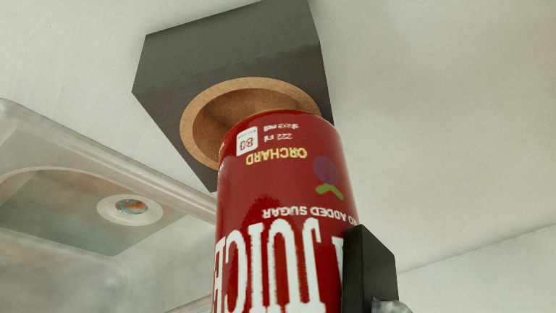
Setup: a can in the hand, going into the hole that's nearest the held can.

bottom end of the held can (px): (280, 142)
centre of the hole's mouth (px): (252, 133)
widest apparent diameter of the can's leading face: 104 px
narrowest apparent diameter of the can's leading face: 65 px
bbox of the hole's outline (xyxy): [192, 88, 310, 169]
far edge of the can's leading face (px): (281, 171)
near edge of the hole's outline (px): (246, 88)
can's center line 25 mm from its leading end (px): (284, 187)
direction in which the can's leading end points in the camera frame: [-0.06, -0.81, 0.59]
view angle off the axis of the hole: 47°
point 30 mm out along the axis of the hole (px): (256, 184)
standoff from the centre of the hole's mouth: 0.80 cm
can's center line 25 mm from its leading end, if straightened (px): (286, 186)
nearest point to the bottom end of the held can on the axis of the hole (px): (253, 146)
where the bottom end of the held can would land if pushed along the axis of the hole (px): (278, 130)
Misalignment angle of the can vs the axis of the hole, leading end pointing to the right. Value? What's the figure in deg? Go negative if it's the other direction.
+2
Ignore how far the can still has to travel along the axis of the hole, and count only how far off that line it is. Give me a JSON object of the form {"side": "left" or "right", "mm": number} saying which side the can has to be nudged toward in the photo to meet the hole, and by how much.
{"side": "left", "mm": 12.8}
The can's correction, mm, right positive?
-12.8 mm
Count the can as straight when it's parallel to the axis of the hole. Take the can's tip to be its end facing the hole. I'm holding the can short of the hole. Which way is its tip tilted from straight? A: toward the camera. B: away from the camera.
A
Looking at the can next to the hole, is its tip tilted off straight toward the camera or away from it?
Its tip is tilted off toward the camera.
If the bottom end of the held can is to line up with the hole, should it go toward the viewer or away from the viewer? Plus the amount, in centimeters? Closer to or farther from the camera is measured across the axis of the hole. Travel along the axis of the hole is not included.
0.07 cm away
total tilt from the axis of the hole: 3°
